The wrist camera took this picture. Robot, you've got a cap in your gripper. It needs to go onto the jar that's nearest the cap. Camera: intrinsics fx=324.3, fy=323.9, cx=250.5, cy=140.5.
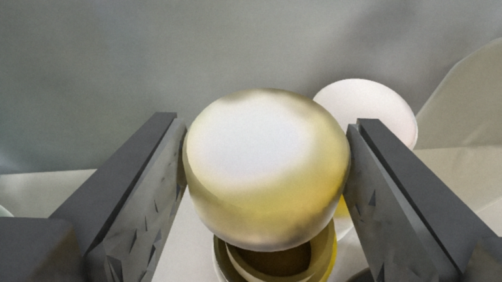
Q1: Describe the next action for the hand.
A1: Tilt the cap's tail end 2° right and 8° towards the camera, pivoting on its bottom. Shift the cap 5.1 mm right and 4.8 mm towards the camera. Then push it straight on.
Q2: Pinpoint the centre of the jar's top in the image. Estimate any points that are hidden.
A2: [278, 223]
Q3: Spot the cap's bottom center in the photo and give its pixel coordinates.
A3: [263, 182]
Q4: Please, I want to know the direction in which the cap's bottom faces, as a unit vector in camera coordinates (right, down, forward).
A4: [-0.01, 0.64, 0.76]
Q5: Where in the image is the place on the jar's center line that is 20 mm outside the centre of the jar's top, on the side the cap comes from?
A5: [288, 190]
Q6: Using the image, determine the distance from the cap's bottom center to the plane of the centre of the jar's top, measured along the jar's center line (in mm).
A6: 10.5
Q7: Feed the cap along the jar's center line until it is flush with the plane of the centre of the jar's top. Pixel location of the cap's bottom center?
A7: [261, 200]
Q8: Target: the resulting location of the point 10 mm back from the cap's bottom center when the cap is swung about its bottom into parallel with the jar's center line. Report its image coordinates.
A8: [266, 160]
